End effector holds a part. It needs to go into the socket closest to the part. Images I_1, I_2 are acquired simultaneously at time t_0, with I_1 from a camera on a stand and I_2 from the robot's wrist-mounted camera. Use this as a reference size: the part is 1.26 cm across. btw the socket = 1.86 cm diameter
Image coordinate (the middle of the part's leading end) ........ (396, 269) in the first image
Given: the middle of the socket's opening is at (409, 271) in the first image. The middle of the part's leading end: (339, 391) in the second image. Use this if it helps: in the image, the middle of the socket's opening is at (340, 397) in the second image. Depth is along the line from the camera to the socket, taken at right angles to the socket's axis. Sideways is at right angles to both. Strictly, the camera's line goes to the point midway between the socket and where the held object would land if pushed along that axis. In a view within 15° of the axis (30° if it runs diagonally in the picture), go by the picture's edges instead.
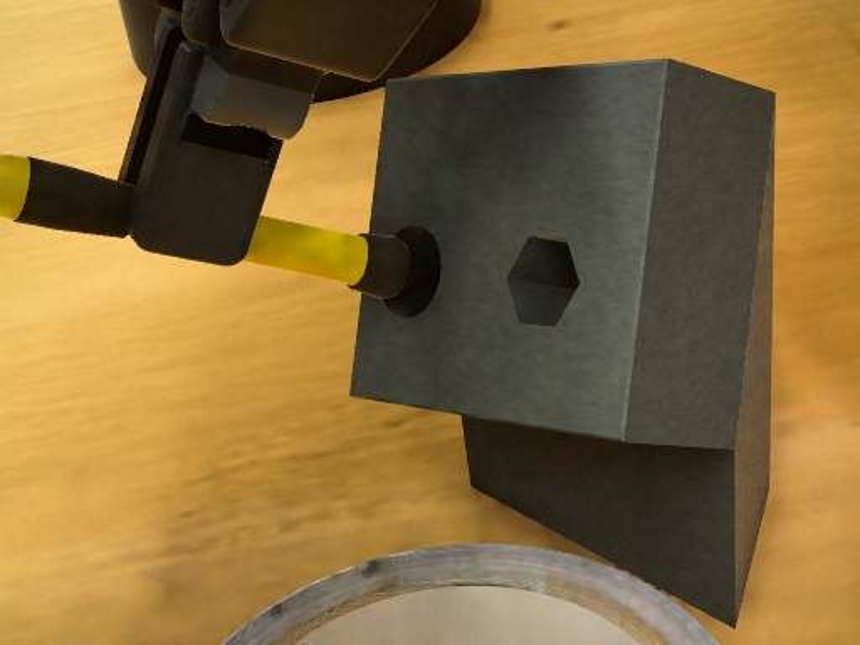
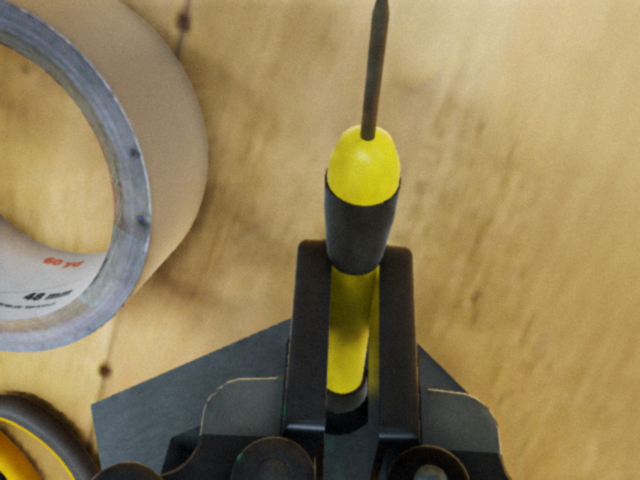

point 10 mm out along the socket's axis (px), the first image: (370, 265)
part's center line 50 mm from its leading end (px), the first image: (157, 218)
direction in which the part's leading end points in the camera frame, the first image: [0.87, 0.17, 0.47]
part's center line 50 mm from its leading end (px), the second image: (352, 270)
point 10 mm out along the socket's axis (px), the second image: (331, 379)
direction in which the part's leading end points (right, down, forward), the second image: [-0.03, 0.60, 0.80]
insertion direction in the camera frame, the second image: [0.22, 0.57, 0.79]
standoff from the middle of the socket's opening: 3.0 mm
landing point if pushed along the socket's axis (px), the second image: (342, 396)
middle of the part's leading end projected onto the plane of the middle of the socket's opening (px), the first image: (408, 271)
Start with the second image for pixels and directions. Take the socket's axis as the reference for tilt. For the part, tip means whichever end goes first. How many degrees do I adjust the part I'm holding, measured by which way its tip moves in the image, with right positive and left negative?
13°
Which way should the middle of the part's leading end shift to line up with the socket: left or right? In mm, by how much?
left, 0.5 mm
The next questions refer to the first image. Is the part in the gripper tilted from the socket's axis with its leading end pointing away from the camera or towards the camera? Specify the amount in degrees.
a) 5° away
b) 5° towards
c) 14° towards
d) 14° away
c
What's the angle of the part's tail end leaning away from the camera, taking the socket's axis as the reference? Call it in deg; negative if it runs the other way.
14
